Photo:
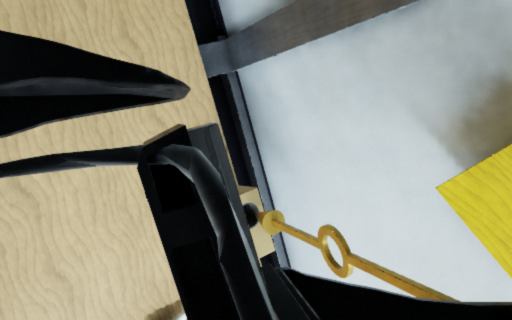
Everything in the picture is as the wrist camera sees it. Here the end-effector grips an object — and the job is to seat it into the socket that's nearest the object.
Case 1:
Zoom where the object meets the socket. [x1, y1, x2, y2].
[220, 160, 320, 260]
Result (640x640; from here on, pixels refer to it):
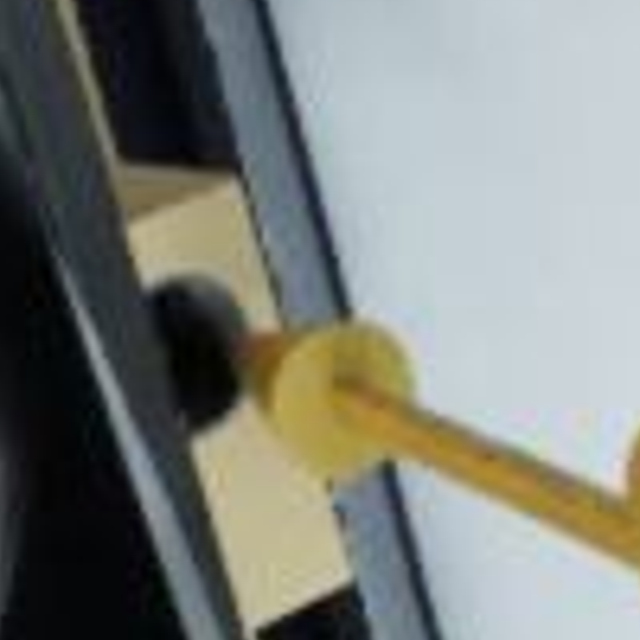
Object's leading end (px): (229, 345)
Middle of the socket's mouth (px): (182, 358)
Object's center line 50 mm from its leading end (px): (407, 428)
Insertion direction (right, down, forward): [-0.49, 0.00, 0.87]
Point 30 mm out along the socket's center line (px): (316, 388)
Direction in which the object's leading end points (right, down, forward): [-0.35, -0.05, 0.93]
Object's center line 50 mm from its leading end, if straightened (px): (473, 395)
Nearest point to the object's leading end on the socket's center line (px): (192, 360)
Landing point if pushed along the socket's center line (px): (219, 343)
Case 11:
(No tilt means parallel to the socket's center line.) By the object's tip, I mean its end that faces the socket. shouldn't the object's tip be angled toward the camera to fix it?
yes
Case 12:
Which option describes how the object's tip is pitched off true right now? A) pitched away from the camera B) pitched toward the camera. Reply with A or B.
A
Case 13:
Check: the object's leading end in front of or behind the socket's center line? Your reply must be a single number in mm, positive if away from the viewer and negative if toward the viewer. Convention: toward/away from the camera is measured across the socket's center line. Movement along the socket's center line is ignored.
4
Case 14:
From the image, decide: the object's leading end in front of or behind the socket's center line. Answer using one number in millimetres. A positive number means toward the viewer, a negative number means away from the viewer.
-4
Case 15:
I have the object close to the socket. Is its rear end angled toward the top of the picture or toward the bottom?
Bottom
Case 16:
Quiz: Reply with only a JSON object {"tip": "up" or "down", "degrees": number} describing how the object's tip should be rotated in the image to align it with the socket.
{"tip": "down", "degrees": 5}
